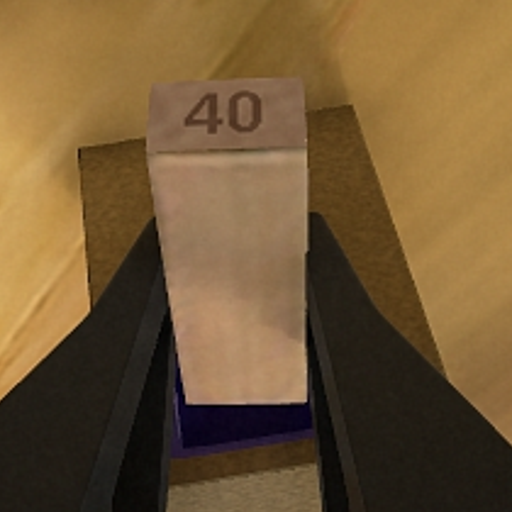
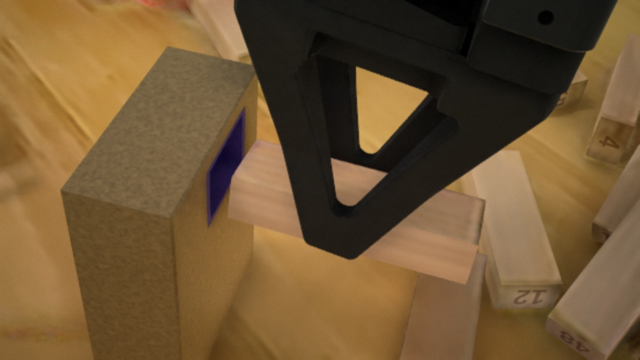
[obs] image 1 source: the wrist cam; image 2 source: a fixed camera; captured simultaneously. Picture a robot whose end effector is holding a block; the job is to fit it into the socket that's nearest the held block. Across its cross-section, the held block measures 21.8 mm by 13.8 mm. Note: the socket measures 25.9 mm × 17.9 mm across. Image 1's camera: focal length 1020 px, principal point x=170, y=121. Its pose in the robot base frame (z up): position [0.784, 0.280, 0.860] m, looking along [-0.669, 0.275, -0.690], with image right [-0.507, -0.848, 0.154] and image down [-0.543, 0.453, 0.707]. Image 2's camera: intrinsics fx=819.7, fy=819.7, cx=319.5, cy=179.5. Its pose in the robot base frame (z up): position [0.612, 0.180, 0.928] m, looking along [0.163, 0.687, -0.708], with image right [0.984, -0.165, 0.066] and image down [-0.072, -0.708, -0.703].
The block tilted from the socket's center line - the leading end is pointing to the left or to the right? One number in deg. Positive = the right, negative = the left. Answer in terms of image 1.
-0.6

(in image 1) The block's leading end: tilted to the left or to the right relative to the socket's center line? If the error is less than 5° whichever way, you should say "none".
none

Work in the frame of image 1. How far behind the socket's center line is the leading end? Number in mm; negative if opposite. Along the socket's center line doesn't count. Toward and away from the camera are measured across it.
1.9

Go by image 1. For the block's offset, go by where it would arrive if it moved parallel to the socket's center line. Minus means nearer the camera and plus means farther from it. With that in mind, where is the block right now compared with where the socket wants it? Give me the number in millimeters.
+1.9 mm

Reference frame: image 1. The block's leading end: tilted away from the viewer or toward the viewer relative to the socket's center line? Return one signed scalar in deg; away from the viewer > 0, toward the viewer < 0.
-1.5

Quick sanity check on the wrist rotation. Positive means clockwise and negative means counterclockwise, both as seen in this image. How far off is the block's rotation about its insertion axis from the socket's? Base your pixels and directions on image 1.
9.3°

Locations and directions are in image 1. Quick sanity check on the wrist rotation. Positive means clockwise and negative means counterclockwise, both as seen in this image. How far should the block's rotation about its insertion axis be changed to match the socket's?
-9.3°

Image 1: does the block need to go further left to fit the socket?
yes

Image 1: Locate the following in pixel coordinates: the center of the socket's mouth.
x=244, y=393

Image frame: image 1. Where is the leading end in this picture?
x=245, y=371

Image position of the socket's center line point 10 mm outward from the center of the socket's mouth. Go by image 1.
x=241, y=365

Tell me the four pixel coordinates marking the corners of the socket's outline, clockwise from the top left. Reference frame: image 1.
x=168, y=362, x=303, y=340, x=324, y=426, x=180, y=450

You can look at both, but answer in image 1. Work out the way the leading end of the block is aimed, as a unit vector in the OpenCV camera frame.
[0.09, 0.70, 0.71]

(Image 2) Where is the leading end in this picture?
x=241, y=176

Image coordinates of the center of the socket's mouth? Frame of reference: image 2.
x=226, y=166

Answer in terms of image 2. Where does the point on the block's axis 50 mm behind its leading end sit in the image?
x=417, y=225

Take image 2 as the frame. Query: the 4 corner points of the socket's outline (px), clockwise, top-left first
x=242, y=113, x=241, y=160, x=210, y=220, x=209, y=172

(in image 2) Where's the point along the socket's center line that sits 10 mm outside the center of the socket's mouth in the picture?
x=261, y=174

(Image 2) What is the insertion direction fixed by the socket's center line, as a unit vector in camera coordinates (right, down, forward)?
[-0.96, -0.23, 0.14]

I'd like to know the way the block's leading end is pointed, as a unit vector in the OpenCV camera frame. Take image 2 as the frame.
[-0.96, -0.26, 0.13]

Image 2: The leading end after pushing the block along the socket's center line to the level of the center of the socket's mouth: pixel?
x=225, y=172

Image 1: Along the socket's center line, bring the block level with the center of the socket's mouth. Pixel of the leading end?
x=247, y=383
